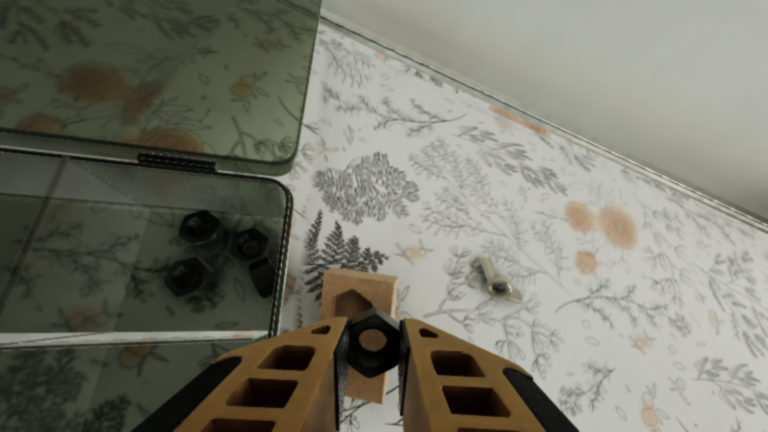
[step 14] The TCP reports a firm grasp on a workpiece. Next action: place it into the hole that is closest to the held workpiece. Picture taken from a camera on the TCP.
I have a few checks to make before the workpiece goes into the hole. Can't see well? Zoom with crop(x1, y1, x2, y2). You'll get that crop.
crop(310, 252, 490, 432)
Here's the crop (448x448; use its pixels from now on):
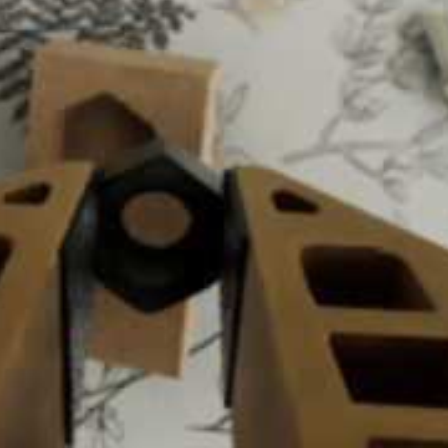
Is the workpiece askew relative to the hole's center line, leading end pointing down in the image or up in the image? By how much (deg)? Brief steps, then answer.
Leading end at [157, 206]
10 mm back along its center line: [155, 234]
If it were straight, that would be at [139, 240]
The difference has a component of 6.3 px up in the image
At about 7.97 px/mm, that's 6.3 / 7.97 = 0.8 mm
Its back end leans asin(0.8 / 10) = 5° that way, so its leading end points down in the image
Final answer: Down, 5 degrees
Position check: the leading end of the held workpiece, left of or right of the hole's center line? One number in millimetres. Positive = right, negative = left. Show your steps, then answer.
Leading end at [157, 206], hole at [101, 151]
Gap along the axis ≈ 24.2 mm
Pushed straight in, it lands at [189, 148]
Its miss has a component of 87.9 px right
Scale that way ≈ 5.44 px/mm
Offset = 87.9 / 5.44 = 16.2 mm
Final answer: 16.2
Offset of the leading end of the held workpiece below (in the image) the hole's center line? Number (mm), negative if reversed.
-1.6
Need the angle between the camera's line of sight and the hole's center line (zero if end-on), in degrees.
26 degrees
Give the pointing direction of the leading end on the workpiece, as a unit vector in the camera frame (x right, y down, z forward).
[-0.01, 0.09, 1.00]
